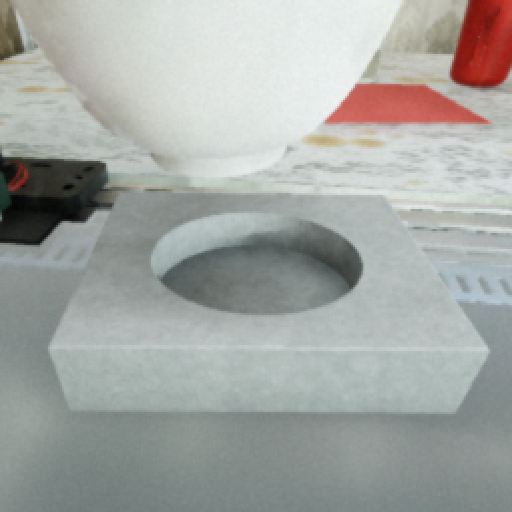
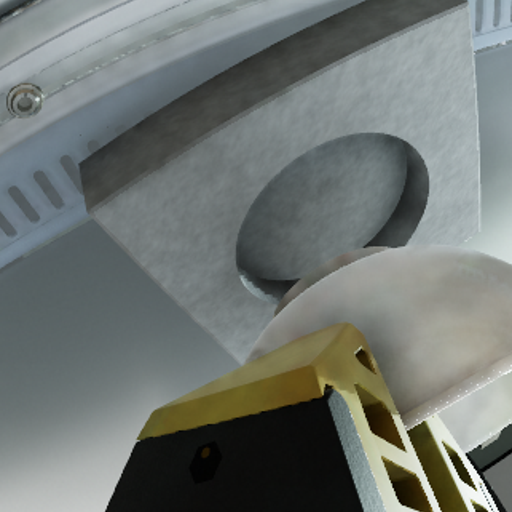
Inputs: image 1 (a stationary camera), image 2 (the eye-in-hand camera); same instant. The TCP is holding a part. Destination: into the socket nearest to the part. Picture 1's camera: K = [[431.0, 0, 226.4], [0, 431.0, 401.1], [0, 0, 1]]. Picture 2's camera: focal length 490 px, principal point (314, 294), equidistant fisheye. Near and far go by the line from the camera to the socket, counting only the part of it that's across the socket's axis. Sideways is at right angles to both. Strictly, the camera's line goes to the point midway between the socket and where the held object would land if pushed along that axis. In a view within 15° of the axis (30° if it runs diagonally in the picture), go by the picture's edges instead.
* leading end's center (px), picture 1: (218, 149)
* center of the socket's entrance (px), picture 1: (256, 255)
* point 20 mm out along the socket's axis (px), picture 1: (259, 205)
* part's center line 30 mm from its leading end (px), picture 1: (213, 46)
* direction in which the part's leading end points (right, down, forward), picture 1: [0.04, 0.64, 0.77]
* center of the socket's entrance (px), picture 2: (339, 228)
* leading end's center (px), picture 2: (341, 298)
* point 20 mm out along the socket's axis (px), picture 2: (365, 262)
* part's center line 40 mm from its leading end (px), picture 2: (401, 403)
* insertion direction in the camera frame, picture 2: [-0.44, -0.70, 0.56]
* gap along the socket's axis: 3.55 cm
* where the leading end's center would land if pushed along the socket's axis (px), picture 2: (295, 231)
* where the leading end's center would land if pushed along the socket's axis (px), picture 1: (218, 241)
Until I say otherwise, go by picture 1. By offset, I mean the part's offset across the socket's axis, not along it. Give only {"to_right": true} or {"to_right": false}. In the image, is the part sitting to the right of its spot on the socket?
{"to_right": false}
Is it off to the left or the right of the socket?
left
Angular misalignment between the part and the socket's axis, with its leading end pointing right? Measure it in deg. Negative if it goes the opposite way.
+3
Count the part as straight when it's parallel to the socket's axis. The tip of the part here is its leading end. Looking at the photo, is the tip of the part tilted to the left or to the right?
To the right.
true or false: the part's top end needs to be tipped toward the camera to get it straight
false
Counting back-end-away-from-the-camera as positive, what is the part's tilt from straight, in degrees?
-5 degrees
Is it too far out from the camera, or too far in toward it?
Too far out from the camera, 11.6 mm.
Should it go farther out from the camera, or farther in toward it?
Farther in toward the camera, 11.6 mm.
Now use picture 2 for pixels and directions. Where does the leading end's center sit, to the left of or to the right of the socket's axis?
left
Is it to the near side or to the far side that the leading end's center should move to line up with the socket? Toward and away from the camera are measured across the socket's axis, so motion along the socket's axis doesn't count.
far side
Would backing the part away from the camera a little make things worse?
No
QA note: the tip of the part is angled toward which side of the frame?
Right
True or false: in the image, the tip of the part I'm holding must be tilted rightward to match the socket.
False
